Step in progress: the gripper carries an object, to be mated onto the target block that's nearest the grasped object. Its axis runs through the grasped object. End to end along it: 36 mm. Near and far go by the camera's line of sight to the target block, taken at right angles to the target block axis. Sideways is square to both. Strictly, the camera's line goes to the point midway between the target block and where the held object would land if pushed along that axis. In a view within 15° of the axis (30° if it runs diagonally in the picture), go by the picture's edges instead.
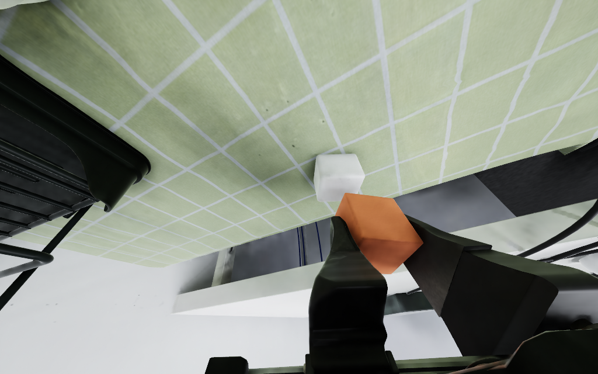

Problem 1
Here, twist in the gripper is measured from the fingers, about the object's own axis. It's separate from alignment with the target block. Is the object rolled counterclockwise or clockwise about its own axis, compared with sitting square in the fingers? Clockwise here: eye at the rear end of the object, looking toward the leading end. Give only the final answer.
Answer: clockwise

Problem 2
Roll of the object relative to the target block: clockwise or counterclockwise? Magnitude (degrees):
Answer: 10° clockwise

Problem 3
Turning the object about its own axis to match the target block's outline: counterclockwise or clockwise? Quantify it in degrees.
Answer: 10° counterclockwise

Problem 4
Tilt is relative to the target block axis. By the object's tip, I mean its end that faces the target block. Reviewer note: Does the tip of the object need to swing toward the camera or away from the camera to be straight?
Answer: The tip needs to swing 12° toward the camera.

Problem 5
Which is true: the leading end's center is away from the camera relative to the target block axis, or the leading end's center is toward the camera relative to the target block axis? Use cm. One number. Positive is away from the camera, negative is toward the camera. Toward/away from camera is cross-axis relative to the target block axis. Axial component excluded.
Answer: +0.50

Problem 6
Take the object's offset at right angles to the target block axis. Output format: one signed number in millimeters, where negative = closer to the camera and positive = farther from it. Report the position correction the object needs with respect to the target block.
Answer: -5.0
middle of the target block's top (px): (340, 191)
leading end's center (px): (359, 212)
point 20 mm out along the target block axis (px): (346, 212)
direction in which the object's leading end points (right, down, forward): [-0.03, -0.62, 0.79]
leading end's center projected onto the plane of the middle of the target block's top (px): (352, 191)
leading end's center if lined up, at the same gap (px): (346, 212)
